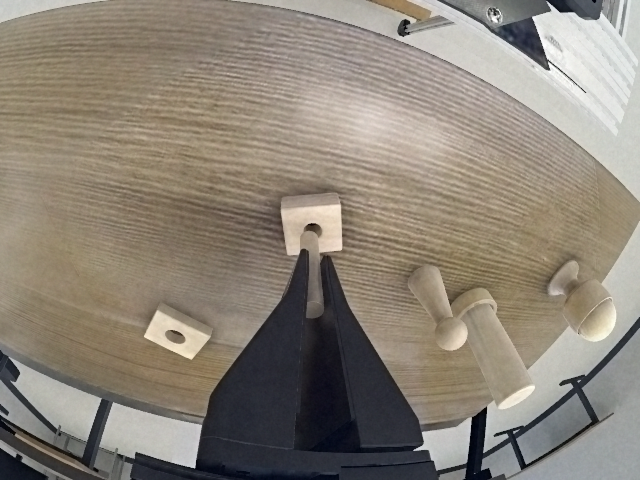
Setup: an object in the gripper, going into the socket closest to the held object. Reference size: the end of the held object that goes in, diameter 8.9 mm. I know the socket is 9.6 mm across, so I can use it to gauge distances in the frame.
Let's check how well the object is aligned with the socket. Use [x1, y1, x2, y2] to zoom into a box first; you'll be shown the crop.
[260, 190, 360, 290]
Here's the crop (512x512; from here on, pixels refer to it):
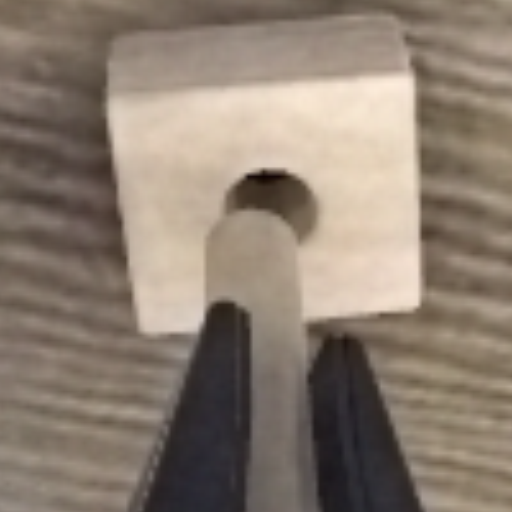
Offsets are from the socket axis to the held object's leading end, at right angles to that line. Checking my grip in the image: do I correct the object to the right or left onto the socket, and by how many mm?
Right, 2 mm
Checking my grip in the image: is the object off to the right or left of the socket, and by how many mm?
Left, 2 mm
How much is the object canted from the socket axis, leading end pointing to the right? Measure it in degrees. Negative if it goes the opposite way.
1
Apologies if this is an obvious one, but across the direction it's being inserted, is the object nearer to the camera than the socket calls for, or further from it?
nearer
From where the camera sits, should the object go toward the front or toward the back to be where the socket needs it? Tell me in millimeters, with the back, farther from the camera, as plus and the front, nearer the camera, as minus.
+2 mm
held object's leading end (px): (251, 245)
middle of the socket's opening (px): (270, 214)
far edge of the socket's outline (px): (273, 255)
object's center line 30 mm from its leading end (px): (260, 449)
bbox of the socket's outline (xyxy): [221, 172, 318, 255]
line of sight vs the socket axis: 31°
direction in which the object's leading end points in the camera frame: [-0.05, -0.54, 0.84]
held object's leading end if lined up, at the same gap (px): (274, 260)
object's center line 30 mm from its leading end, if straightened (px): (265, 447)
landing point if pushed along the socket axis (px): (248, 200)
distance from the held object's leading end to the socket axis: 3 mm
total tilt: 1°
